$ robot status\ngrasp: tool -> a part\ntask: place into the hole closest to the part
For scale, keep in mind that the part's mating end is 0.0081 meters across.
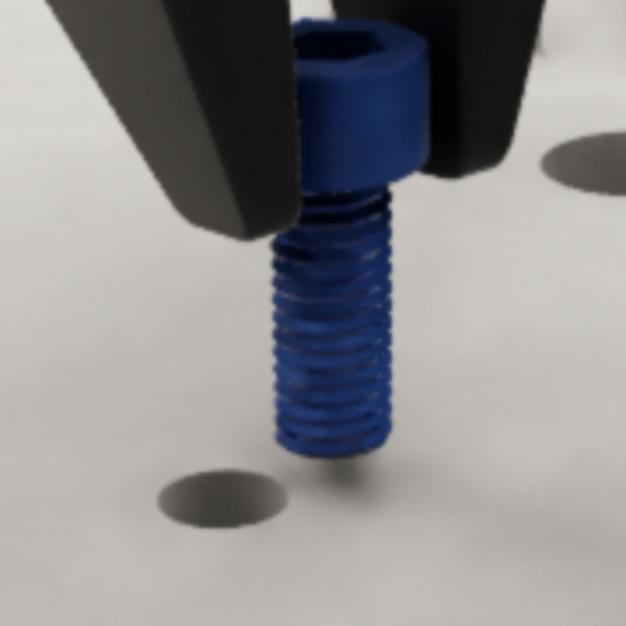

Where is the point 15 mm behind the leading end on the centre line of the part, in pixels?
[330, 235]
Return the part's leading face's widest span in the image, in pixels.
118
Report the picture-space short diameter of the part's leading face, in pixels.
50
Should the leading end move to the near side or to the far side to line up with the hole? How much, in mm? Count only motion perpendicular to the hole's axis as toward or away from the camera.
3.2 mm to the near side
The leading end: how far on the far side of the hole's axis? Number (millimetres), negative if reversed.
+3.2
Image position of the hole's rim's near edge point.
[223, 527]
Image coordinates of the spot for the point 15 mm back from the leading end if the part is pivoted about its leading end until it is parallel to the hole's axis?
[330, 235]
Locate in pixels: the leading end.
[333, 437]
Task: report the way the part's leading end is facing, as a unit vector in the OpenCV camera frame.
[0.07, 0.88, 0.46]
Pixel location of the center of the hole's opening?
[223, 497]
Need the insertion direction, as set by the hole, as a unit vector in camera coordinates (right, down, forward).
[0.07, 0.88, 0.46]
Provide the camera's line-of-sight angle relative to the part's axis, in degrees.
64.7
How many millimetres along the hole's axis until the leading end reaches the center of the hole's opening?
2.8 mm
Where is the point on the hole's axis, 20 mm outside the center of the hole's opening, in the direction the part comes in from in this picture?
[213, 226]
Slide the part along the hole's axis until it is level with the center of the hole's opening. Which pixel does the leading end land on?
[334, 473]
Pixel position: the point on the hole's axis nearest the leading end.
[222, 460]
